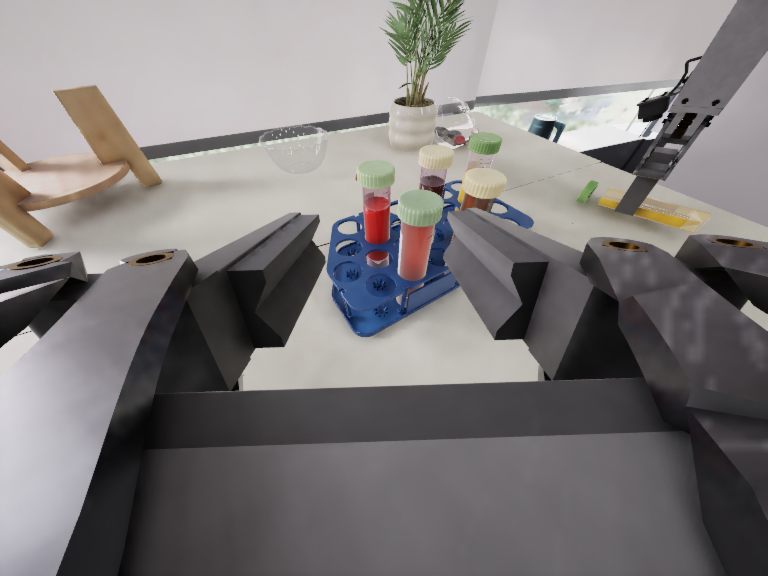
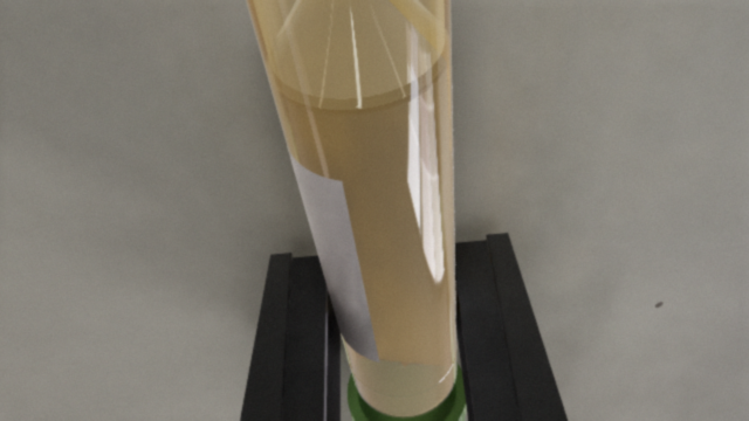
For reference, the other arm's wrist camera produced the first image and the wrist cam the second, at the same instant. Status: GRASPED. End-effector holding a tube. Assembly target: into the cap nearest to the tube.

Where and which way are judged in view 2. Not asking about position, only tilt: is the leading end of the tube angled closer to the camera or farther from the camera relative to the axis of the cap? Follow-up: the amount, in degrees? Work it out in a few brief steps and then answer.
Leading end at (404, 367)
50 mm back along its center line: (387, 254)
If it were straight, that would be at (391, 240)
The difference has a component of 13.5 px closer to the camera
At about 3.6 px/mm, that's 13.5 / 3.6 = 3.8 mm
Its back end leans asin(3.8 / 50) = 4° that way, so its leading end points farther from the camera
Answer: 4° farther

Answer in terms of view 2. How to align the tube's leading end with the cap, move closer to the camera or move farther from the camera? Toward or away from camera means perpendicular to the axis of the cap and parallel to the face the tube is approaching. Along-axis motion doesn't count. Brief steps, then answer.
View 2: leading end at (404, 367), cap at (406, 388)
View 1: leading end at (603, 195), cap at (591, 193)
Let g be the gap along the axis, d the offset away from view 2's camera, and s the offset to the right in view 2
s ≈ 0.1 mm
In view 2 it looks 5.3 mm out along the axis: 0.49 g + 0.87 d = 5.3
In view 1 it looks 15.7 mm out along the axis: 1.0 g + 0.03 d - 0.06 s = 15.7
Solving: g = 15.8 mm, d = -2.8 mm
Answer: farther
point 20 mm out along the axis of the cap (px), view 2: (402, 350)
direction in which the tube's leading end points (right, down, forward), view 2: [0.11, 0.65, 0.75]
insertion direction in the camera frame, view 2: [0.09, 0.71, 0.70]
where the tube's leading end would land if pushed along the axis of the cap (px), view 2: (407, 397)
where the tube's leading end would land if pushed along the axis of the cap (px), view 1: (592, 191)

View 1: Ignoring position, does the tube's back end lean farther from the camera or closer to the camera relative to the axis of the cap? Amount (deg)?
1° closer
